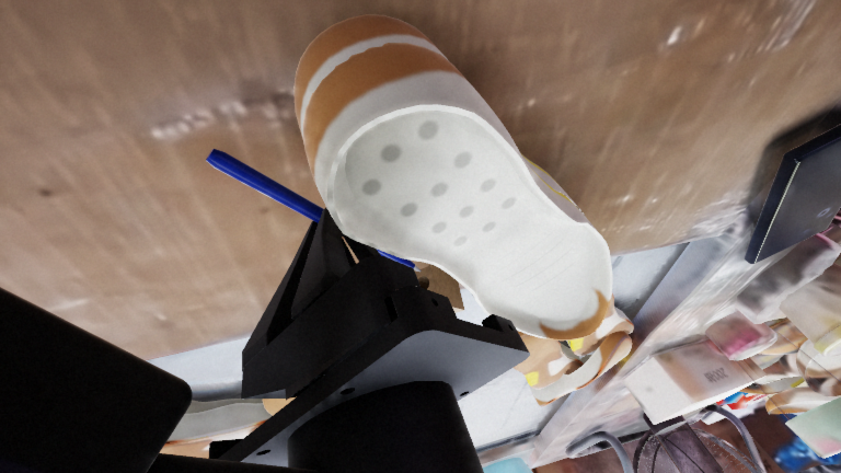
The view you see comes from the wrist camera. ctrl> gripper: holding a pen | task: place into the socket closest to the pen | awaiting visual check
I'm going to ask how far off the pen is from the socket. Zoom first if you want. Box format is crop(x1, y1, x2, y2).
crop(340, 210, 450, 320)
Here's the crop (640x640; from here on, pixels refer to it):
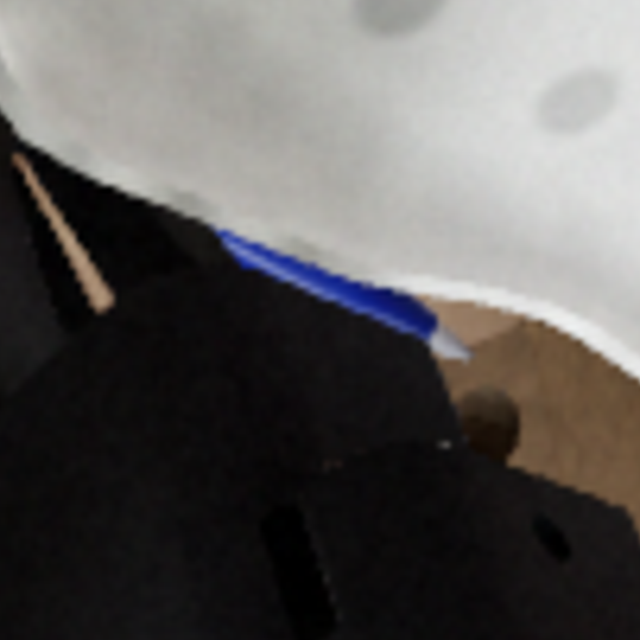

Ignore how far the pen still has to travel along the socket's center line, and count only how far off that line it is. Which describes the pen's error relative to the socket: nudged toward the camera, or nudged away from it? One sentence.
It's nudged away from the camera.

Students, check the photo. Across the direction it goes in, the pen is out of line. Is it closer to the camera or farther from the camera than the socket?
Farther

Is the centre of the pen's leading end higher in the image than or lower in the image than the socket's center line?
Higher

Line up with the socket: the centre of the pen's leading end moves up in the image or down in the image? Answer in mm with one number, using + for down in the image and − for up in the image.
7.3

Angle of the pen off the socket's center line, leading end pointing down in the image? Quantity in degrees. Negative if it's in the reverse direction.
7

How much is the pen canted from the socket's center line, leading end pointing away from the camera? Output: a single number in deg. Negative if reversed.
-14

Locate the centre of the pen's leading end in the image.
[469, 355]

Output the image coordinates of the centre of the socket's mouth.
[482, 429]

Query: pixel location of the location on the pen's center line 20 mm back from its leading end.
[344, 285]

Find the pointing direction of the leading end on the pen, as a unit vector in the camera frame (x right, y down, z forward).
[0.67, 0.43, 0.61]

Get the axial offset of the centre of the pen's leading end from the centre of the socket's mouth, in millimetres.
2.3 mm

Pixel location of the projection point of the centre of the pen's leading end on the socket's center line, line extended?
[471, 426]

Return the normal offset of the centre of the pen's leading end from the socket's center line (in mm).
8.0 mm
